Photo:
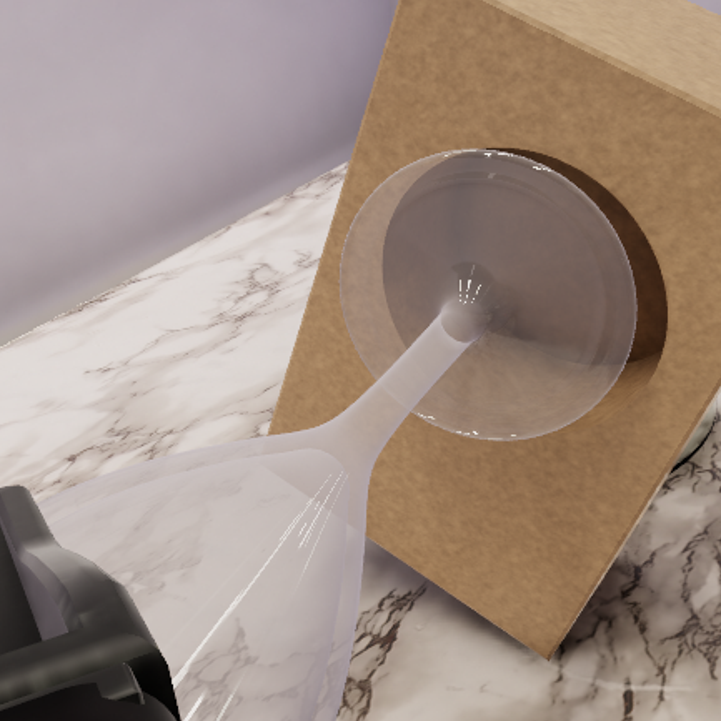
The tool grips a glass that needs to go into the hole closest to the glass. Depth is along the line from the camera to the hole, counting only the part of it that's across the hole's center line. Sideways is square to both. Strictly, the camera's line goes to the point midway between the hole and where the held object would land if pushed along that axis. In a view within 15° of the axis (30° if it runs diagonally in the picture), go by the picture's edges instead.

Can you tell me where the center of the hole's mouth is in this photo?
[515, 297]
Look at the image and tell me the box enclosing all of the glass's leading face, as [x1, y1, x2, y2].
[344, 148, 637, 435]
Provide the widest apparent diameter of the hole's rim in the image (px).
309 px
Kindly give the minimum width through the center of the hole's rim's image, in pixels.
258 px
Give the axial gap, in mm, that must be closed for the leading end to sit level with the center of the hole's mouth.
7.9 mm
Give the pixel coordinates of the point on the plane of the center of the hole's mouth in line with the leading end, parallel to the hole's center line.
[497, 285]
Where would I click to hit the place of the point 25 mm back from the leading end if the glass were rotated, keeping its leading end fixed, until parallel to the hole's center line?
[431, 343]
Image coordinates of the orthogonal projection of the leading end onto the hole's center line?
[500, 310]
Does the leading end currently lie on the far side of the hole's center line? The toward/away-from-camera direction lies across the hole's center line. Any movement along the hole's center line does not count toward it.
Yes
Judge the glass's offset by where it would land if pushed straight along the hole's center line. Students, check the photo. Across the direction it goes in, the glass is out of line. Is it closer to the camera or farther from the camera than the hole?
Farther
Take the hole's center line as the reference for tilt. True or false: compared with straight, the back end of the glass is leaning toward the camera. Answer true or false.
true
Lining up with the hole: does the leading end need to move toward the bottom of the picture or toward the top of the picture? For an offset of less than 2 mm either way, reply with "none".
Down
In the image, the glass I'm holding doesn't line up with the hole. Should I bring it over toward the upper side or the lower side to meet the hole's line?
lower
